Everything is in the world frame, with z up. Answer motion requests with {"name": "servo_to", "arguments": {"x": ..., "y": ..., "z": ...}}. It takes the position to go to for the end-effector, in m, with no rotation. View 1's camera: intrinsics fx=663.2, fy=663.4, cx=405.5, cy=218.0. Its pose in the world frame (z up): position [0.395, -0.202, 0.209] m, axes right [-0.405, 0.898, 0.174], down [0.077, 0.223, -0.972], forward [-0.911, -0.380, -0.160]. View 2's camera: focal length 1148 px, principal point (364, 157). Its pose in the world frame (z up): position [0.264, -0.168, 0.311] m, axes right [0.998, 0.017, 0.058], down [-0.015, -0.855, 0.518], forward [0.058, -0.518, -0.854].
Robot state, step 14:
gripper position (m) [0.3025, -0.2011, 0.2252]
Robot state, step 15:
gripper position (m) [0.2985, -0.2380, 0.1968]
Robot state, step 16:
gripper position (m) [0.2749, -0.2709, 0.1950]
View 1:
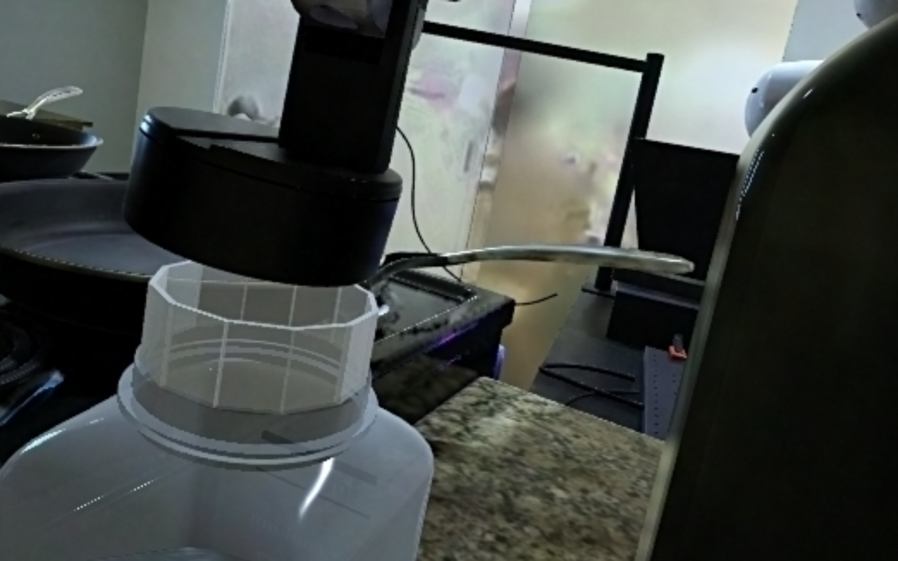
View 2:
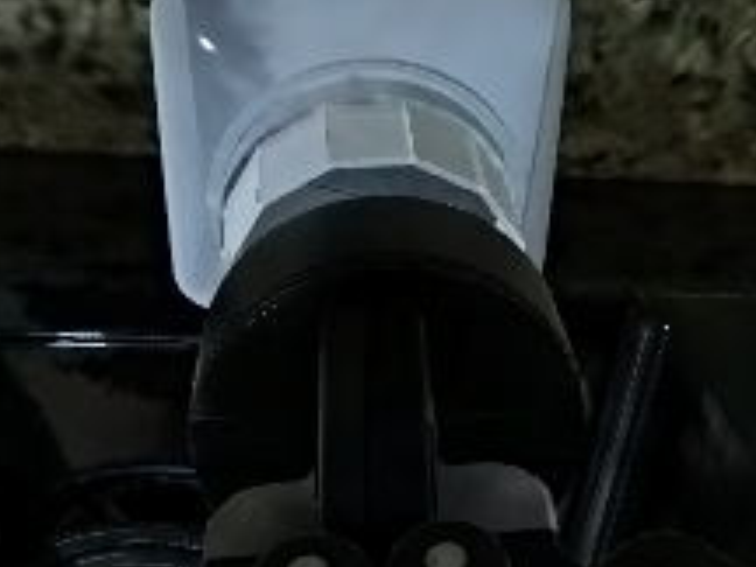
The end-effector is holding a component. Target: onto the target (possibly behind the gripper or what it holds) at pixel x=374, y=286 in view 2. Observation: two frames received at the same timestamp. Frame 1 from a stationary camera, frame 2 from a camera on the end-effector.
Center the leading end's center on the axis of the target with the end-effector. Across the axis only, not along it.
{"name": "servo_to", "arguments": {"x": 0.2745, "y": -0.2659, "z": 0.1950}}
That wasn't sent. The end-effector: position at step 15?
[0.2985, -0.2380, 0.1968]
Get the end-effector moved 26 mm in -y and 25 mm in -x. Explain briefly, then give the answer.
Now at [0.2749, -0.2709, 0.1950]
Move by [-0.0250, -0.0260, 0.0000]
x: 0.2749 - 0.0250 = 0.2499
y: -0.2709 - 0.0260 = -0.2969
z: 0.1950 + 0.0000 = 0.1950
Answer: {"name": "servo_to", "arguments": {"x": 0.2499, "y": -0.2969, "z": 0.1950}}
